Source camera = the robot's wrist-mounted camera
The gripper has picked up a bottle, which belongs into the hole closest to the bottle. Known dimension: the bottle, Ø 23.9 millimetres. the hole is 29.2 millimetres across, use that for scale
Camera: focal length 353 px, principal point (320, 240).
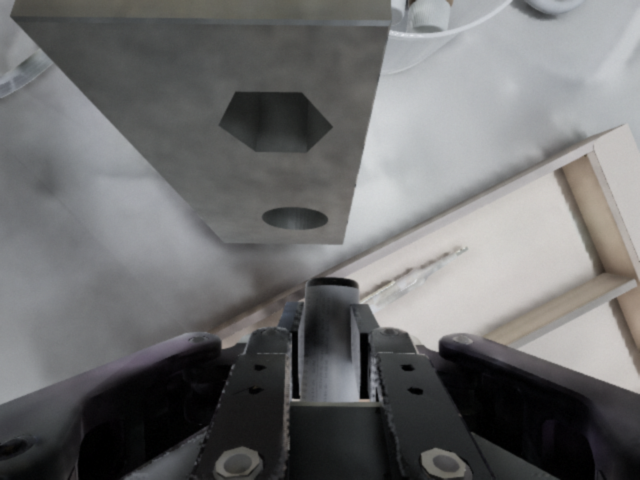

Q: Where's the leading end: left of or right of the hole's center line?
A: Right
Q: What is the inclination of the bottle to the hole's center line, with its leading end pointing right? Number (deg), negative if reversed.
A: +1
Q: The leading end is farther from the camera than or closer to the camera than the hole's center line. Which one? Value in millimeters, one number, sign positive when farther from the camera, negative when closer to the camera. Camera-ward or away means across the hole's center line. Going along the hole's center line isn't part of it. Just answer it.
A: +7.5
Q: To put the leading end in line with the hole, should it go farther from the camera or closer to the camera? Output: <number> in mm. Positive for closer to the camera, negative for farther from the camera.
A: +7.5
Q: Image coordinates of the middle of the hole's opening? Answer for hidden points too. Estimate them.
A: (295, 219)
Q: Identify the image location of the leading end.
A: (332, 281)
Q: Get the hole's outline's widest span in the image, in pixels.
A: 67
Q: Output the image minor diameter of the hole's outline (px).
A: 23
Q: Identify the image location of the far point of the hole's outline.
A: (296, 229)
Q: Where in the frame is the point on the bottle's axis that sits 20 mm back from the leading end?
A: (331, 327)
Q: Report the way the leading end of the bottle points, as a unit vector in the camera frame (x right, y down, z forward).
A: [0.04, -0.96, 0.28]
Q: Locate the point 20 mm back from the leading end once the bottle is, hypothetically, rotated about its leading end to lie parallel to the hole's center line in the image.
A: (332, 327)
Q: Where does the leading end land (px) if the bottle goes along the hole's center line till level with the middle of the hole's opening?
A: (333, 225)
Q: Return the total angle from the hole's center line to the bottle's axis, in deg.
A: 1
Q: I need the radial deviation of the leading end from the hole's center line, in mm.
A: 18.8
